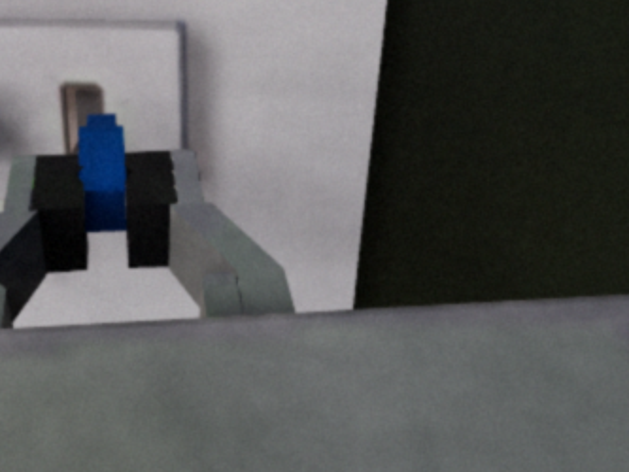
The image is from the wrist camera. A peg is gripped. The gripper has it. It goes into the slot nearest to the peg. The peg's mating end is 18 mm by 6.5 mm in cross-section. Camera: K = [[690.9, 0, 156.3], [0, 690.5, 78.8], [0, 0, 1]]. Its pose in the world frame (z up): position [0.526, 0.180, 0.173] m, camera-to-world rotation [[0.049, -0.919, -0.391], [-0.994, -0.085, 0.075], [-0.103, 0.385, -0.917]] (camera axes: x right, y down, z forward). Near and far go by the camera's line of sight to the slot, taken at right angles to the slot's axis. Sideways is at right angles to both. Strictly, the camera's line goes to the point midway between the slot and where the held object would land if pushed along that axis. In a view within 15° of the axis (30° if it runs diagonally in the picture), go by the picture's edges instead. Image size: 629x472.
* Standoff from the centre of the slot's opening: 22 mm
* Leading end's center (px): [103, 149]
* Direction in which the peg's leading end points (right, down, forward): [-0.07, -0.38, 0.92]

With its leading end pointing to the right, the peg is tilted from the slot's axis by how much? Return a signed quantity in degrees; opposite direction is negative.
-9.2

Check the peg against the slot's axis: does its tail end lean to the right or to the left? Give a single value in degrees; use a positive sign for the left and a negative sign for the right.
-9.2
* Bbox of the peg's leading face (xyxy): [87, 112, 119, 184]

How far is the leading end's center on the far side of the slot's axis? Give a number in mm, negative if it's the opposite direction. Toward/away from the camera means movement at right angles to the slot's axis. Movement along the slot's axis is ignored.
-8

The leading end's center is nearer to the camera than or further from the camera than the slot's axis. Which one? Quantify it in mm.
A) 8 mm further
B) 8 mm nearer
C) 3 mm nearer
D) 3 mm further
B
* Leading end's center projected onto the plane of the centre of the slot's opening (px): [118, 108]

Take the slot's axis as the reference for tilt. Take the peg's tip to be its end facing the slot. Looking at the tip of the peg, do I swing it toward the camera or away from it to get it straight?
Toward

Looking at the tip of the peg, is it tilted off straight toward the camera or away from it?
Away
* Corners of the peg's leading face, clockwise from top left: [87, 114], [115, 112], [119, 182], [92, 184]

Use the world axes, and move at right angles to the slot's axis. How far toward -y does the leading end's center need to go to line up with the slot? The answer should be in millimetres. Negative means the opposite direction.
-9
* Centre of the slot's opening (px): [83, 123]
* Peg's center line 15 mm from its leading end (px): [103, 183]
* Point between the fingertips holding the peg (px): [105, 171]
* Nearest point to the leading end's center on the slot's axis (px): [64, 165]

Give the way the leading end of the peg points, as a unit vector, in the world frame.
[-0.01, 0.17, -0.98]

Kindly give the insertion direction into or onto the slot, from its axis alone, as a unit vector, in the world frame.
[0.00, 0.00, -1.00]
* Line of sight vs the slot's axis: 29.0 degrees
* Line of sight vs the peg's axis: 28.3 degrees

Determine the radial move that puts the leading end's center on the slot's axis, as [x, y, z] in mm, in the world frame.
[-5.2, 9.1, 0.0]
